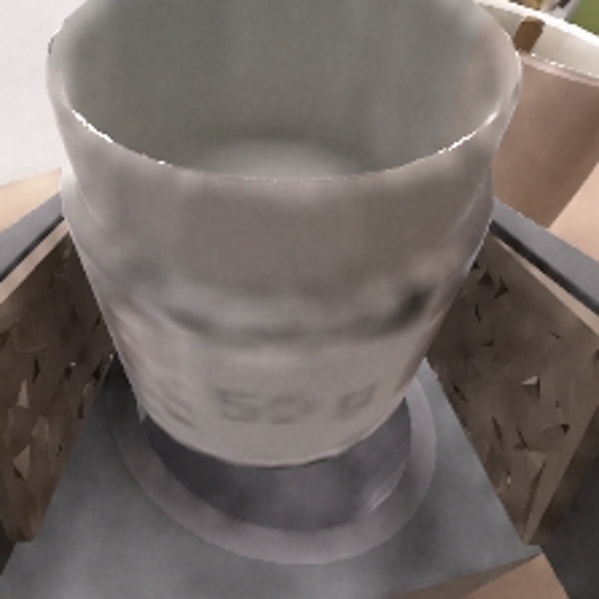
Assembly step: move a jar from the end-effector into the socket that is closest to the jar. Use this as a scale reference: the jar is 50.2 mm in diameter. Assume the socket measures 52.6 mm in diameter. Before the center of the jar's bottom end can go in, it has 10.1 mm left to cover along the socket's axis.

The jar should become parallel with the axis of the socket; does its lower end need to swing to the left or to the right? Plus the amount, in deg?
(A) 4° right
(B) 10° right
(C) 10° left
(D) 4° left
C
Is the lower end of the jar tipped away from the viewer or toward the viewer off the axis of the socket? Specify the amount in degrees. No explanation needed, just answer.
away, 11°
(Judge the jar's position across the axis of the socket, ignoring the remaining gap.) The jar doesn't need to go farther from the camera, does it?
No, it doesn't.
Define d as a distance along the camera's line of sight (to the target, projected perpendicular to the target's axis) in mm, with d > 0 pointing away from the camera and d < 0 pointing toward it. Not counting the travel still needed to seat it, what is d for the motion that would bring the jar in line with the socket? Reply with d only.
-2.5
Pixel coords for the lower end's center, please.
[268, 335]
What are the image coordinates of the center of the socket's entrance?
[279, 390]
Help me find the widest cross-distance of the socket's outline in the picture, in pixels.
286 px
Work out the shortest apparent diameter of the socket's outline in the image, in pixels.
225 px
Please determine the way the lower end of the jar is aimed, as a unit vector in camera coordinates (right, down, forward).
[0.01, 0.58, 0.81]
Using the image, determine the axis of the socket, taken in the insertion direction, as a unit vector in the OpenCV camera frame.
[-0.22, 0.66, 0.72]
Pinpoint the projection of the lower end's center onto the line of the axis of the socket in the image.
[293, 356]
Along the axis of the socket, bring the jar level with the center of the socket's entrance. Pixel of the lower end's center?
[255, 369]
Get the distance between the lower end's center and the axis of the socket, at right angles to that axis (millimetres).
6.2 mm
